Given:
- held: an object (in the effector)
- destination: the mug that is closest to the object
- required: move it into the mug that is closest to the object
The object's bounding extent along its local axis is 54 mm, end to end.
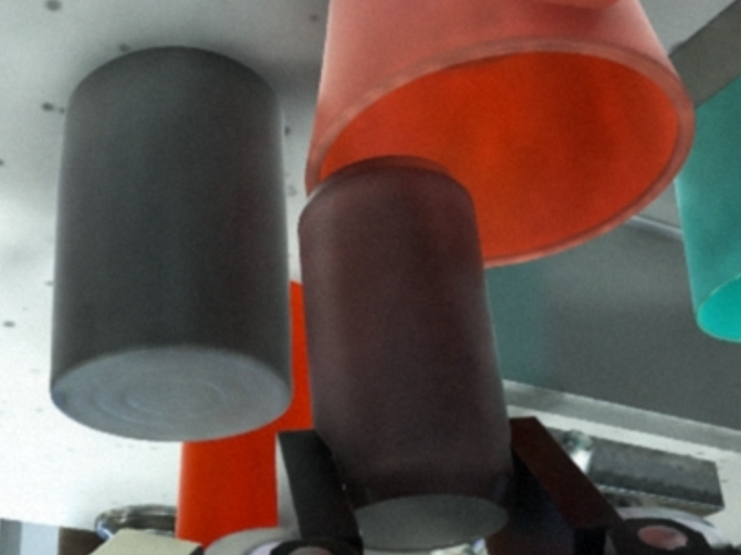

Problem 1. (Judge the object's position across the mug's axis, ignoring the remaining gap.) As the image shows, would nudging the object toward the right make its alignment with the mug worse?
No
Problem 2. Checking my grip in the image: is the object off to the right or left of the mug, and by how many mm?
Left, 17.3 mm
